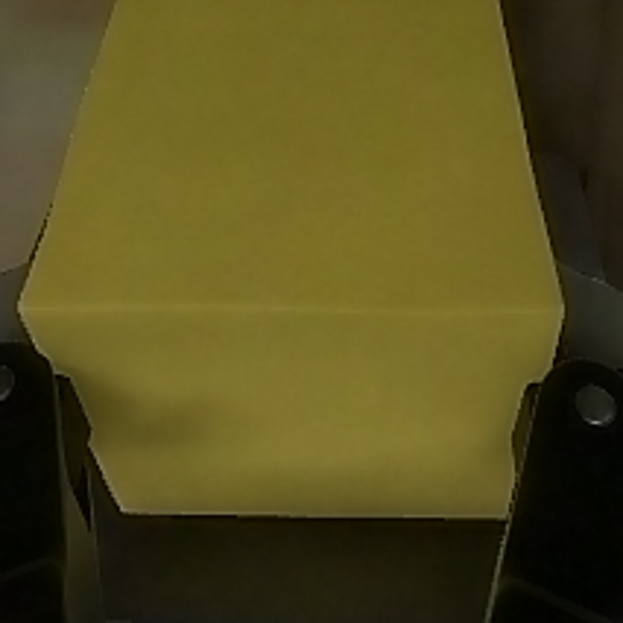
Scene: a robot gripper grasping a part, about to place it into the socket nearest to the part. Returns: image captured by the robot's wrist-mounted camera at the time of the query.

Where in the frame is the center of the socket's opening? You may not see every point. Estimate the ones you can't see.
(335, 331)

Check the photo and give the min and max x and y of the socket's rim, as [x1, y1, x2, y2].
[124, 191, 535, 536]

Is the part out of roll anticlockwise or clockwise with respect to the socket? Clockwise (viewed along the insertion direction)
Anticlockwise

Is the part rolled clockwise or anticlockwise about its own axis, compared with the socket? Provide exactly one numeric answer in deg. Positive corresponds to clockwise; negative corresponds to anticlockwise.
-2

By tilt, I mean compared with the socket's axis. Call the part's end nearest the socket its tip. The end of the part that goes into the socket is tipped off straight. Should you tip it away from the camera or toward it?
toward

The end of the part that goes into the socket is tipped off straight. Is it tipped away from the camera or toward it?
away

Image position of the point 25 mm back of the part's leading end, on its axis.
(312, 242)

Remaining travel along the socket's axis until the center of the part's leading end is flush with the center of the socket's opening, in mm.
3 mm

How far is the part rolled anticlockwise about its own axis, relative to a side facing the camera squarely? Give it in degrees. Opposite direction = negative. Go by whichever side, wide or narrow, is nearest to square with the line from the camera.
-7

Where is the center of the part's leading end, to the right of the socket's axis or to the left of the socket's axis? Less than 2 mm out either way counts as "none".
Left

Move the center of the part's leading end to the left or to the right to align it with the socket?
Right

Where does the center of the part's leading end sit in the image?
(320, 322)
